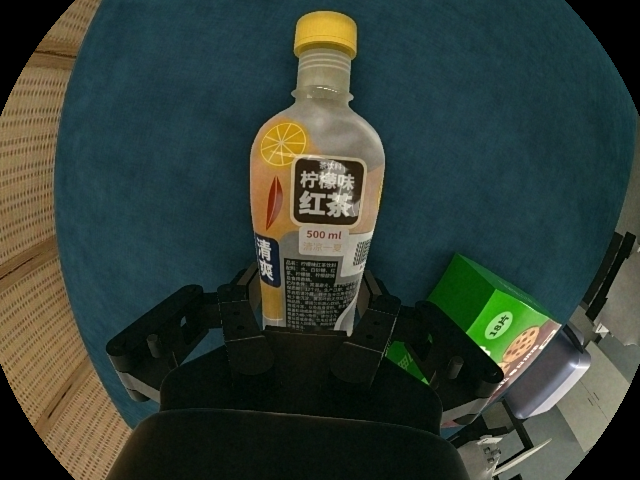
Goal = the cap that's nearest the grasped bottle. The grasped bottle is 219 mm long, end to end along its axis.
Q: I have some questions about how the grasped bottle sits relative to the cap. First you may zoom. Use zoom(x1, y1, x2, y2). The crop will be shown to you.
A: zoom(260, 10, 480, 230)
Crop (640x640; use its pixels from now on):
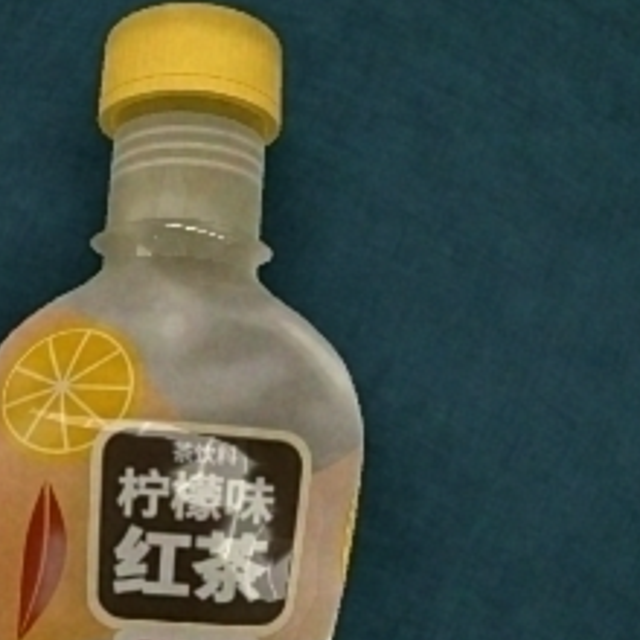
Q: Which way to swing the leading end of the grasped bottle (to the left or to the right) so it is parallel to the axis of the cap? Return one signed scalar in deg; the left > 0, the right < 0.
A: 1
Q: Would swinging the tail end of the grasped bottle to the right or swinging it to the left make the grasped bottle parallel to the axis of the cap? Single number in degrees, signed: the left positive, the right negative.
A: -1
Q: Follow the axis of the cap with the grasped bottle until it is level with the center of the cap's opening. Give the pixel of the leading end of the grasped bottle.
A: x=190, y=131
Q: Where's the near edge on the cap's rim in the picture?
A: x=190, y=95
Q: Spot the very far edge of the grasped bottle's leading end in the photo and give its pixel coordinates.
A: x=188, y=168
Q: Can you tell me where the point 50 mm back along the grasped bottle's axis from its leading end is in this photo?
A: x=169, y=413
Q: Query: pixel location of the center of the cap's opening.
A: x=188, y=127
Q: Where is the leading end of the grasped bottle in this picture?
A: x=189, y=142
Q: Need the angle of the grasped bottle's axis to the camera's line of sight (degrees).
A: 66 deg
